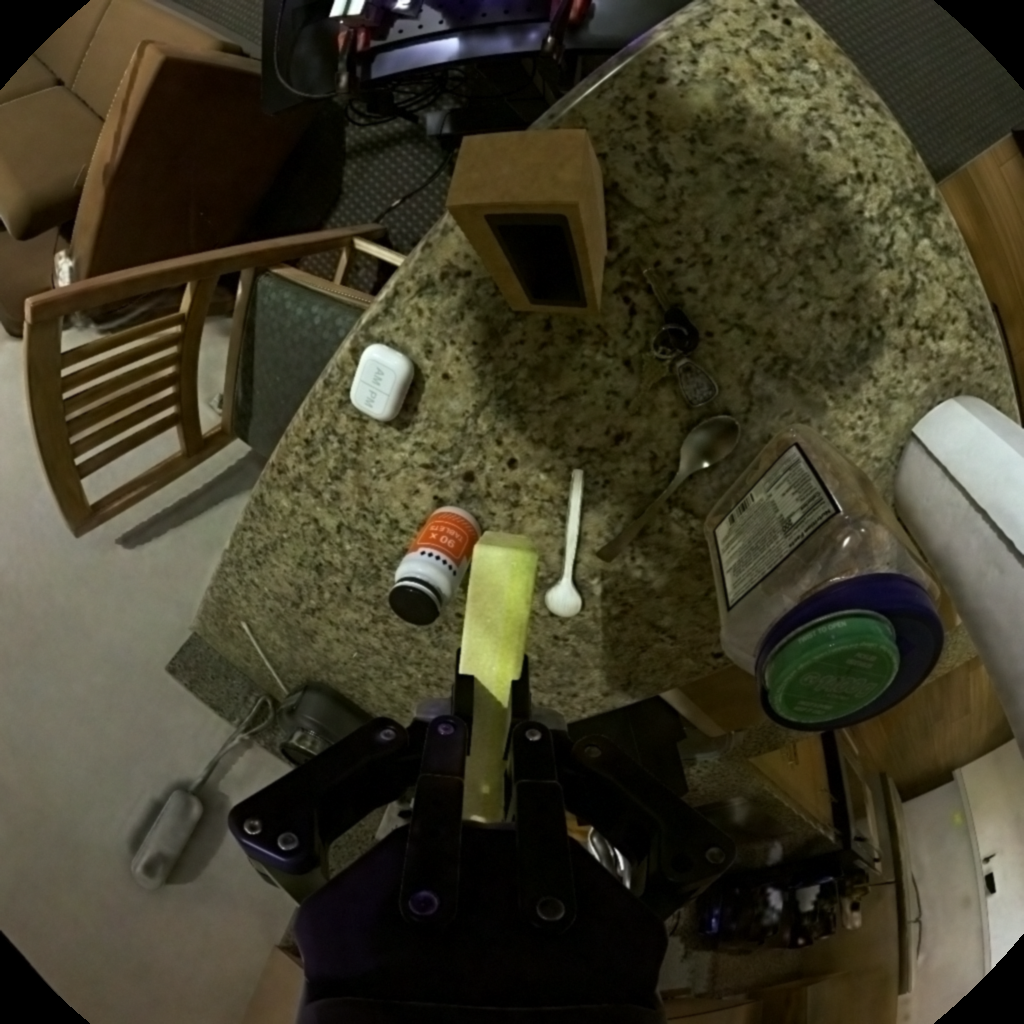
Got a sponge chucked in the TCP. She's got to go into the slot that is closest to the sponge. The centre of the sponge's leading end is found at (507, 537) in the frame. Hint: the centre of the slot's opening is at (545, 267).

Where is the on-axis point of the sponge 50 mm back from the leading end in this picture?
(493, 656)
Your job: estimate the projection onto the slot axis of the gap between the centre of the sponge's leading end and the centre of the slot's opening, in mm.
118.9 mm
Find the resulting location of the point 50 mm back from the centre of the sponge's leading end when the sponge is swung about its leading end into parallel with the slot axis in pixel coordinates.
(491, 655)
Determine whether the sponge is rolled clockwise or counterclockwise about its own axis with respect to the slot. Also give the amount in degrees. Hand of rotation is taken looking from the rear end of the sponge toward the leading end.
Clockwise, 14°
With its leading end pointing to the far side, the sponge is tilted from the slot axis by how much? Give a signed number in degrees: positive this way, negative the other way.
1
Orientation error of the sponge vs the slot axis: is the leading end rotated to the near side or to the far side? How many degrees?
Far side, 1°
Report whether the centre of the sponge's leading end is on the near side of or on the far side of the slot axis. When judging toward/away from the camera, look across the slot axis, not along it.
Near side
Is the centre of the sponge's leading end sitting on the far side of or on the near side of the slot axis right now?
Near side
